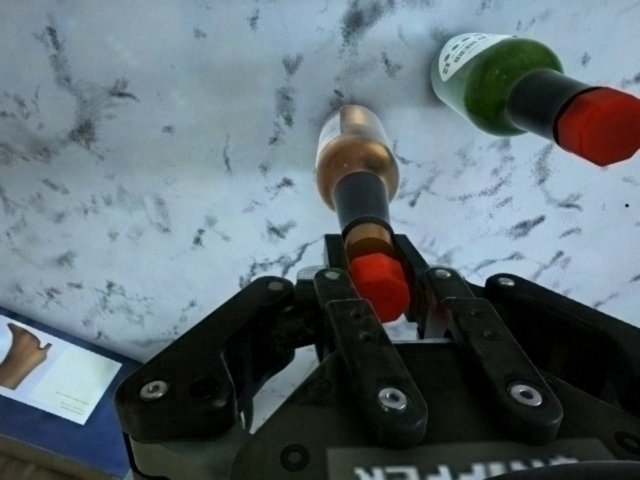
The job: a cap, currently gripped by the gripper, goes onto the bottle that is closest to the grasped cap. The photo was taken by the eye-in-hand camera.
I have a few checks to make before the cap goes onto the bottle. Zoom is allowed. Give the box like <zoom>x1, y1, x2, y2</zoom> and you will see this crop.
<zoom>320, 220, 430, 330</zoom>
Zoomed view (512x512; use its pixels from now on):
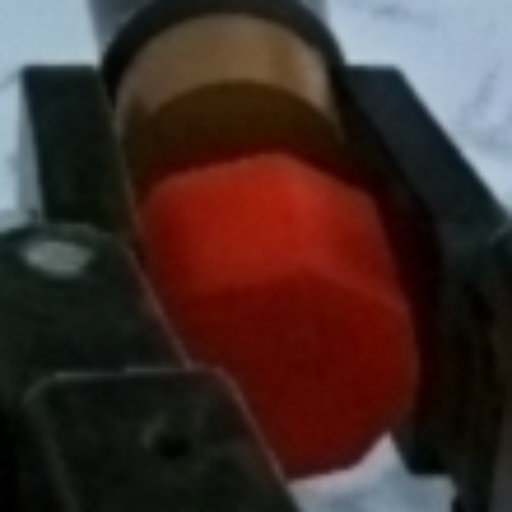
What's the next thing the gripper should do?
Swing the cap's back end 6° left and 3° towards the camera, pivoting on its leading end. Shift the cap 2 mm towards the camera. Then guide it straight on.
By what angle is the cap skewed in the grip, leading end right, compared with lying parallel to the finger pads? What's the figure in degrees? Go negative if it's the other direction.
0
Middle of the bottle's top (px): (234, 178)
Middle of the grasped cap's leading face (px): (243, 271)
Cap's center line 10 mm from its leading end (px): (266, 349)
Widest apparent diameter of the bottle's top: 228 px
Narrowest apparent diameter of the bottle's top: 187 px
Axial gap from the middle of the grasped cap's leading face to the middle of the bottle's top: 11 mm
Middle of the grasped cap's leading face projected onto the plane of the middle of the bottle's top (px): (234, 199)
